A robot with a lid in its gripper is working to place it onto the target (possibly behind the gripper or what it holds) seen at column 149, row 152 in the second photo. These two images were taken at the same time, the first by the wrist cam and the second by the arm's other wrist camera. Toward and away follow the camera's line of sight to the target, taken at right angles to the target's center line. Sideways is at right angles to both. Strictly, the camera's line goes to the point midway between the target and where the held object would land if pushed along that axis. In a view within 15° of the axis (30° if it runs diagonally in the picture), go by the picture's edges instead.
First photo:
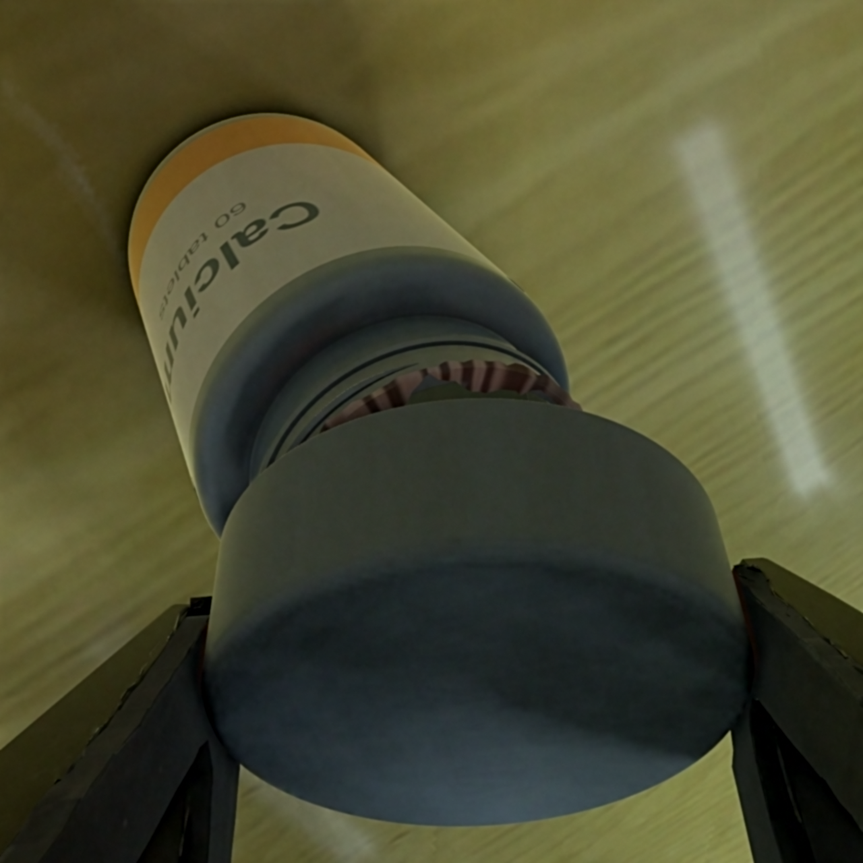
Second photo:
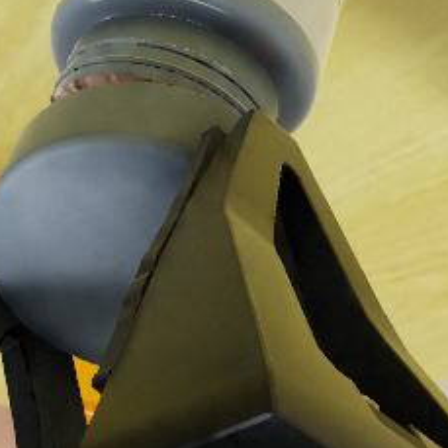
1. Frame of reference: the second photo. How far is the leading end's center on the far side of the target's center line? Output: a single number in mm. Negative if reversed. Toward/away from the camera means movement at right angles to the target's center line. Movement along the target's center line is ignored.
0
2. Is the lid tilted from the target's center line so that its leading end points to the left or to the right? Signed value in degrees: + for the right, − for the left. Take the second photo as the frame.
-1
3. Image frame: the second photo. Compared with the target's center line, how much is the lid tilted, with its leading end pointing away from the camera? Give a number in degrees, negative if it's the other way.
+24
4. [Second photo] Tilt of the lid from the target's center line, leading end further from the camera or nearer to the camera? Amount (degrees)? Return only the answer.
further, 24°
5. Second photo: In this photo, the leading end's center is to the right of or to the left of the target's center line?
right
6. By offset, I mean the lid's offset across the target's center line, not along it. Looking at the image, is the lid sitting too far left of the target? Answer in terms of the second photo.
No
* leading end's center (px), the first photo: (469, 574)
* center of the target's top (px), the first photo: (447, 523)
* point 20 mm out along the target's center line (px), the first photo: (522, 639)
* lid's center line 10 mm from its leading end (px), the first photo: (474, 659)
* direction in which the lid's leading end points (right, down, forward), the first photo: [-0.02, -0.71, 0.70]
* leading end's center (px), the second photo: (146, 209)
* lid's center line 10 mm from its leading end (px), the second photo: (135, 245)
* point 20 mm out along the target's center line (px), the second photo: (116, 248)
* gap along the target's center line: 11 mm
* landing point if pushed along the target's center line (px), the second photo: (165, 157)
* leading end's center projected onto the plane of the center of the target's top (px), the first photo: (430, 513)
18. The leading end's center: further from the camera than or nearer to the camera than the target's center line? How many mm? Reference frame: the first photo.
nearer, 3 mm
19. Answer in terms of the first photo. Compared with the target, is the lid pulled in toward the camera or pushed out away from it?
Pulled in
